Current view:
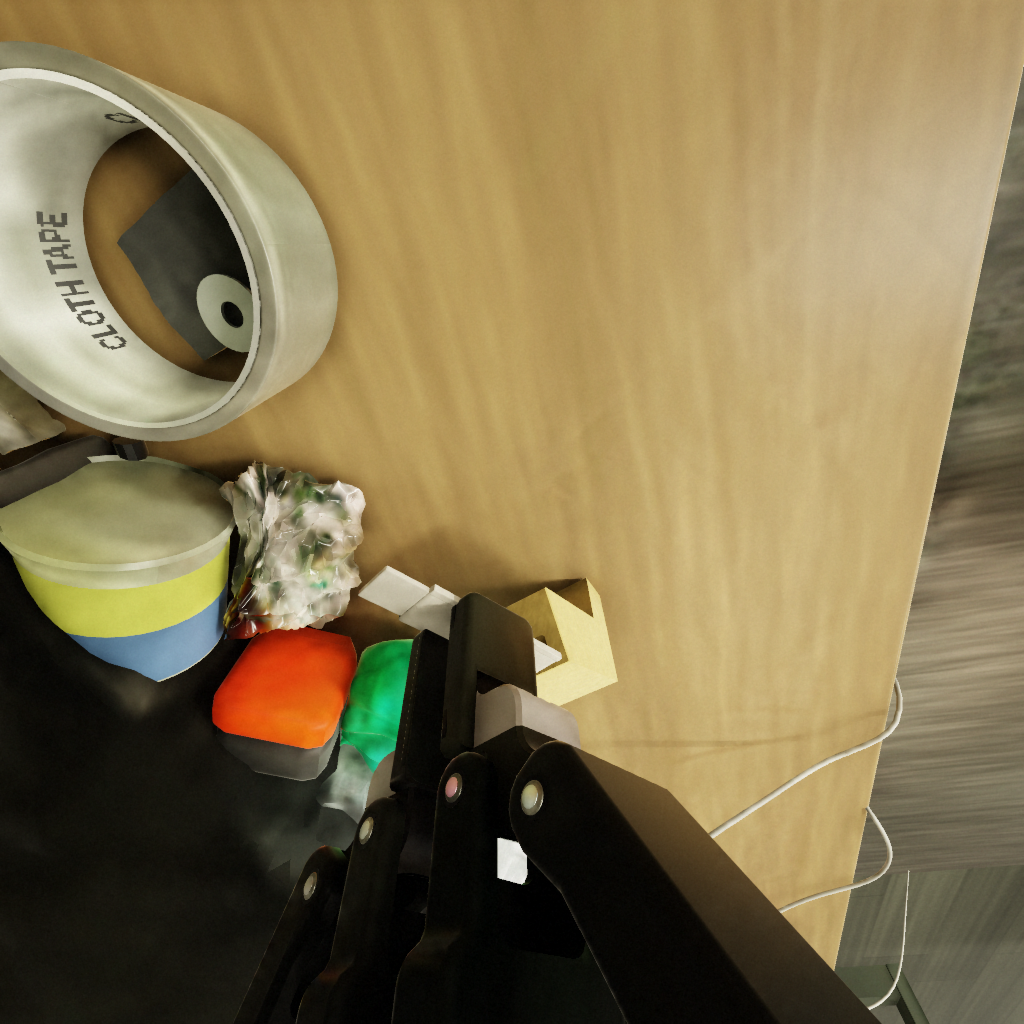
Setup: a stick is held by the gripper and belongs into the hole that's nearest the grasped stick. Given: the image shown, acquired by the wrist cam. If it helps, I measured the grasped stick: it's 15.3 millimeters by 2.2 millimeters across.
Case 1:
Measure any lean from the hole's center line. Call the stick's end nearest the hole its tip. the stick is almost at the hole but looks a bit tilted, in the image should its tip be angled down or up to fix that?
its tip should be angled up.
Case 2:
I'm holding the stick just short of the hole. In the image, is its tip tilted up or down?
Down
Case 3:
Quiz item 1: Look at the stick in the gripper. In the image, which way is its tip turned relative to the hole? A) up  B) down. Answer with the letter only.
B
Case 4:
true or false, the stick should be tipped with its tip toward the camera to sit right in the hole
false
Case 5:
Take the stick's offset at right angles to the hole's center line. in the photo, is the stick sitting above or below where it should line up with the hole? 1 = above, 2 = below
2
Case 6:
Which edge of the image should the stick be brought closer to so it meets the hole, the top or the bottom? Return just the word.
top
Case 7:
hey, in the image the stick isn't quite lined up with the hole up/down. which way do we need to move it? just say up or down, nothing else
up
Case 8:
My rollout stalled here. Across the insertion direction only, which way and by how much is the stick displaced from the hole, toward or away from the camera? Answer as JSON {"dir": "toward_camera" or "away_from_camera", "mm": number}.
{"dir": "toward_camera", "mm": 16.3}
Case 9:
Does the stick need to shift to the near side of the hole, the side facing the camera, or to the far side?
far
